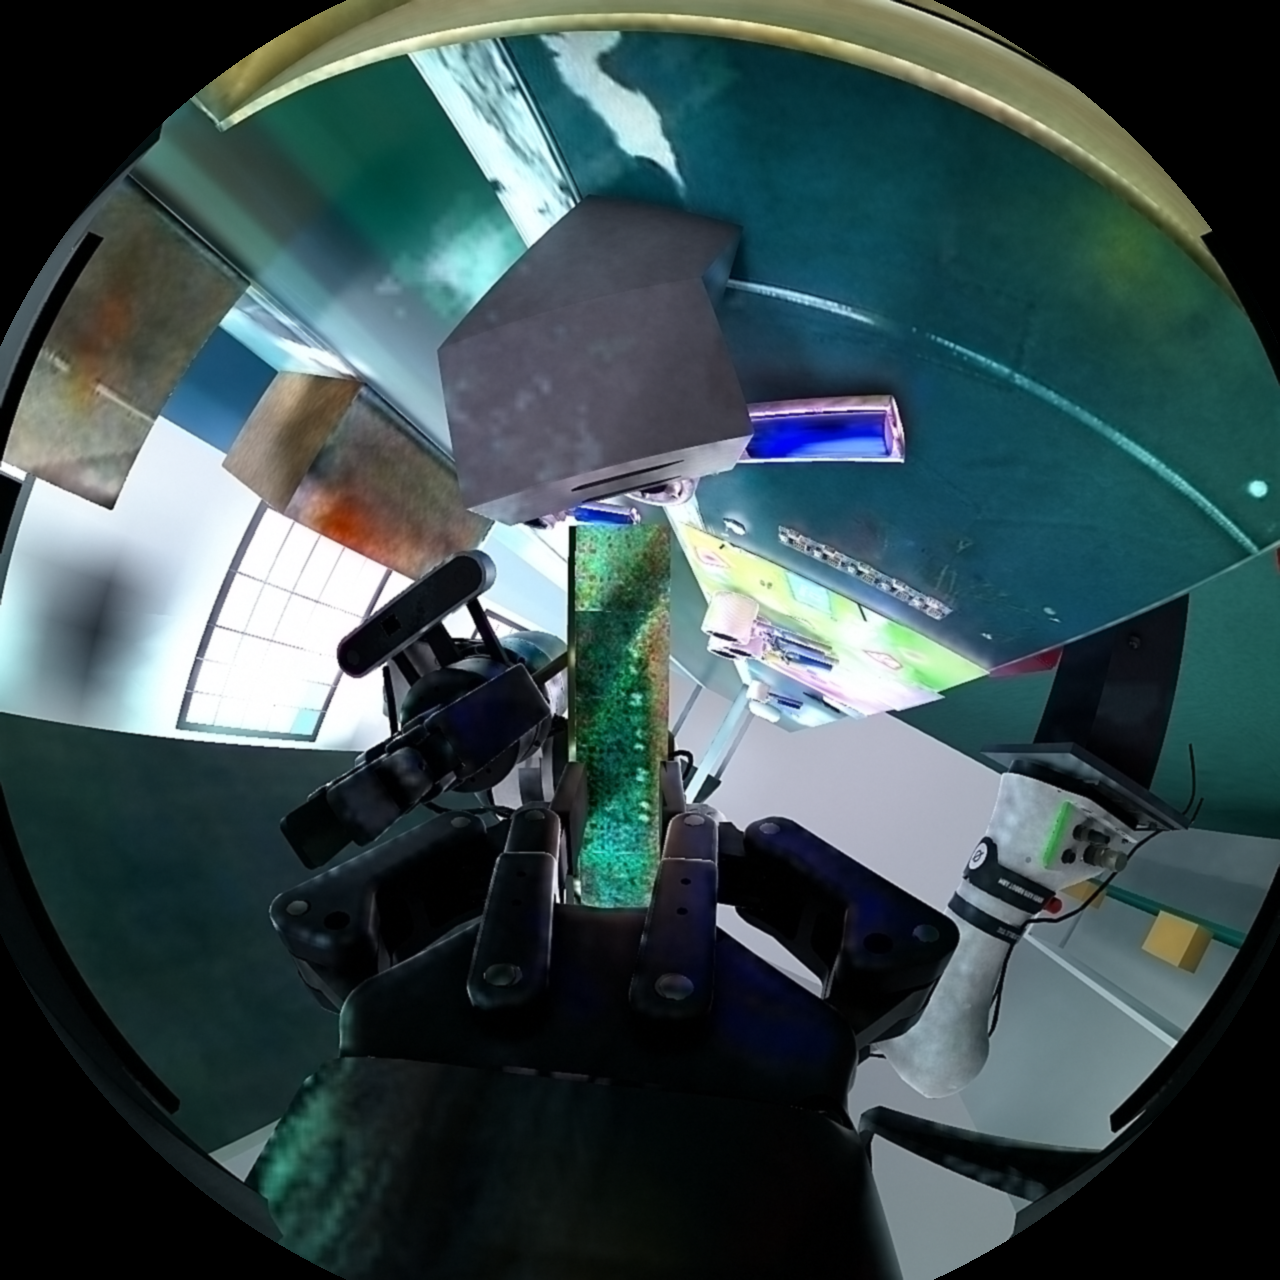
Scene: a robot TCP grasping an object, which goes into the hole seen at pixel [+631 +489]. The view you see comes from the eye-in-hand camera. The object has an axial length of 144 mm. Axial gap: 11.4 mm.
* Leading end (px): (619, 525)
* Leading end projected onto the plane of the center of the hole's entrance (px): (611, 492)
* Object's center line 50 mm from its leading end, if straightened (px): (655, 671)
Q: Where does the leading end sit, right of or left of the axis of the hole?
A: Left
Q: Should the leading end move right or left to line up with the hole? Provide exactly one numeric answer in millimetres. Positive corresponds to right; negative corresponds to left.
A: 6.8
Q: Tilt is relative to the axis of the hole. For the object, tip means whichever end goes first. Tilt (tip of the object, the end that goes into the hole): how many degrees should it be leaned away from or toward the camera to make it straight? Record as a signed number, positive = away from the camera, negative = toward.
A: -3°
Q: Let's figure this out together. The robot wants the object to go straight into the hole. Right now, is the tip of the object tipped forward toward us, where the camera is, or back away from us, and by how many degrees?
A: Back away from us, 3 degrees.
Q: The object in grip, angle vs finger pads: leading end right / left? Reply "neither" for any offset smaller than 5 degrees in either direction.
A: neither
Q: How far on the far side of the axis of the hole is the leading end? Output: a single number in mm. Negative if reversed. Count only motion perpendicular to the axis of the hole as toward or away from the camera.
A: -2.6
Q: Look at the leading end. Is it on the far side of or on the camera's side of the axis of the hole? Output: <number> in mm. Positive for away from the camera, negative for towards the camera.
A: -2.6
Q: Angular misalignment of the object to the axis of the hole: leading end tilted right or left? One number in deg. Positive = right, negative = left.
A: 14
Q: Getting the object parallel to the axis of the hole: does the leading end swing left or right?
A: Left
